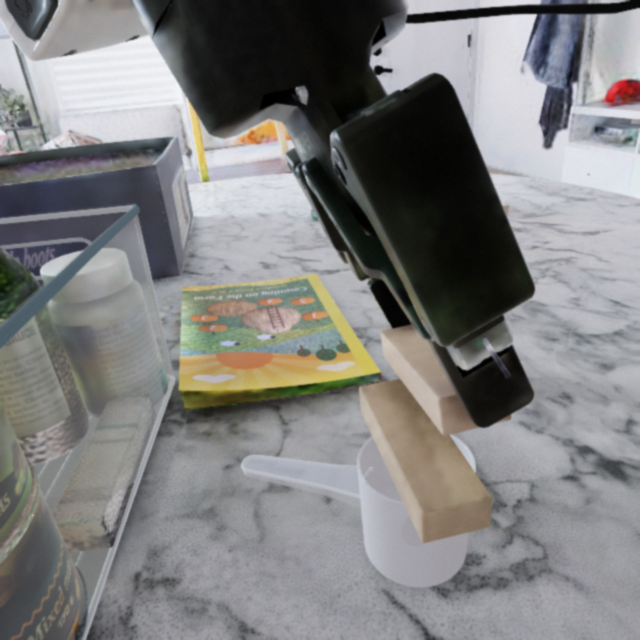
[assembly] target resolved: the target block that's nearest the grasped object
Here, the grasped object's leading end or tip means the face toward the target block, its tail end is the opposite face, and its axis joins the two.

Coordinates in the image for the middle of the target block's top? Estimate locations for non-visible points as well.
(415, 432)

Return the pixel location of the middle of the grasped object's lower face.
(437, 383)

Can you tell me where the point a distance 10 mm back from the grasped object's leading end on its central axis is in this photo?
(434, 361)

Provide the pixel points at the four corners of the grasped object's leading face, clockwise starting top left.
(383, 358), (432, 346), (512, 420), (443, 437)

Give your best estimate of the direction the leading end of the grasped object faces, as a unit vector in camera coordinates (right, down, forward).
[0.19, 0.93, 0.30]

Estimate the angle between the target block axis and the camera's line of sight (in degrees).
50 deg

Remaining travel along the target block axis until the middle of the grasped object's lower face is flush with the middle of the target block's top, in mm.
10.7 mm

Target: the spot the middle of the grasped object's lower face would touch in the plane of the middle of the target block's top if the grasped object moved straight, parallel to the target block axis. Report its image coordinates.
(436, 405)

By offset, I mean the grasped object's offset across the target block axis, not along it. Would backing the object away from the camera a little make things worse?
Yes

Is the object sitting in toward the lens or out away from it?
out

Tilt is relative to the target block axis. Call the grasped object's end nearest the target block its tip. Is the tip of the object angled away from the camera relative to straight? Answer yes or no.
no

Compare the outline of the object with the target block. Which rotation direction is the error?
Clockwise

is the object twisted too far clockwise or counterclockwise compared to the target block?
clockwise
